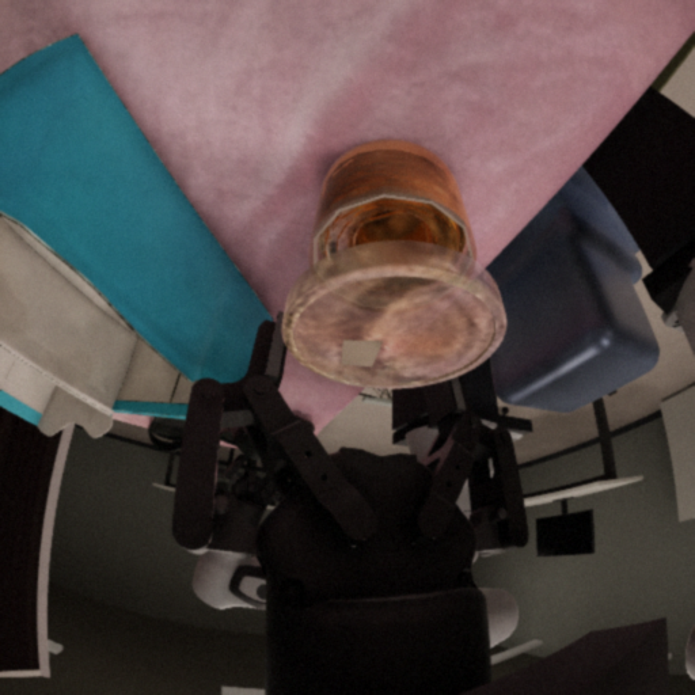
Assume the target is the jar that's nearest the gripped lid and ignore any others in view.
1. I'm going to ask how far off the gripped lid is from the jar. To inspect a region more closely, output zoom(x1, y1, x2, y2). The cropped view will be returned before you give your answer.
zoom(250, 100, 610, 460)
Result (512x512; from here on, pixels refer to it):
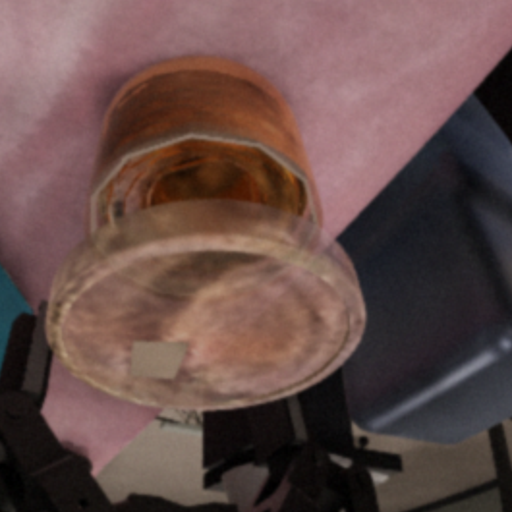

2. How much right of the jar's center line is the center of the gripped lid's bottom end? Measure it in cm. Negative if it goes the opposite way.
-0.02

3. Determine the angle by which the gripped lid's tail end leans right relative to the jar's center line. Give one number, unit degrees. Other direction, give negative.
+1

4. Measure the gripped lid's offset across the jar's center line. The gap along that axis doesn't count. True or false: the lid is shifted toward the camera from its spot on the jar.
True

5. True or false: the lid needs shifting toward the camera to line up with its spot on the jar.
False
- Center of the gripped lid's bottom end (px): (205, 315)
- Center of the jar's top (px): (203, 229)
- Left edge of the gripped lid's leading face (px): (56, 321)
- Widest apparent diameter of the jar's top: 225 px
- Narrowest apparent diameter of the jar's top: 160 px
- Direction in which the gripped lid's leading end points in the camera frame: [0.04, -0.86, 0.50]
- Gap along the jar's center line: 4.10 cm
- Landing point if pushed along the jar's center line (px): (202, 215)
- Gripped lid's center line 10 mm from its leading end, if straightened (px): (205, 345)
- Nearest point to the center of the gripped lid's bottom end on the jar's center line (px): (206, 328)
